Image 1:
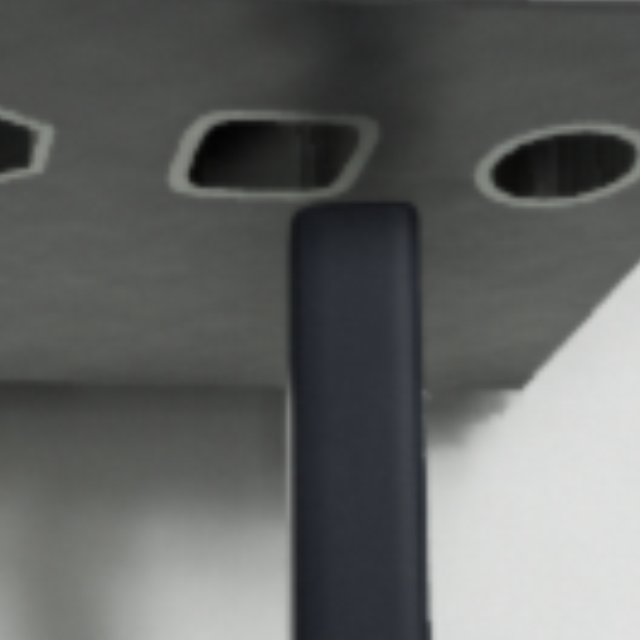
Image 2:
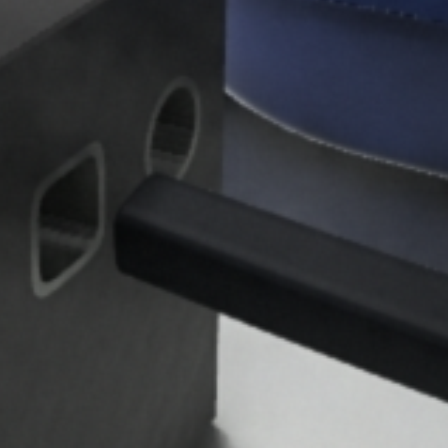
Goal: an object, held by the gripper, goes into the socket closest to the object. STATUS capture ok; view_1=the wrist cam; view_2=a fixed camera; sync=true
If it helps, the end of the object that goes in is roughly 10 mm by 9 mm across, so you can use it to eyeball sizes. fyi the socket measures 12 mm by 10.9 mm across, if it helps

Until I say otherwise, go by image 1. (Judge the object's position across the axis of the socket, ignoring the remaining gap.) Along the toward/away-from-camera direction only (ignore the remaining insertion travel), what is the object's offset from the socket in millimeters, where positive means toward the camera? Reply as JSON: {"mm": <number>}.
{"mm": -3.9}
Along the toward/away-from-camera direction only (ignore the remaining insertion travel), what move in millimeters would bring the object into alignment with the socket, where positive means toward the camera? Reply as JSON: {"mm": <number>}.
{"mm": 3.9}
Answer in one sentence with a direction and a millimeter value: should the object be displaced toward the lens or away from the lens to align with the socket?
It should be displaced 3.9 mm toward the lens.
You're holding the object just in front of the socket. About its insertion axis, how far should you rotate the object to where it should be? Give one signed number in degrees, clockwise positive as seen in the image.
+9°
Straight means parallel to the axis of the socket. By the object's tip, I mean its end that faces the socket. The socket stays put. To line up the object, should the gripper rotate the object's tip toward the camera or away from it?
Rotate the tip 5° away from the camera.
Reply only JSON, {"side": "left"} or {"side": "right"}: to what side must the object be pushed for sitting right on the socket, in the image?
{"side": "left"}
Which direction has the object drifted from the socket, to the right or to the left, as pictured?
It has drifted to the right.
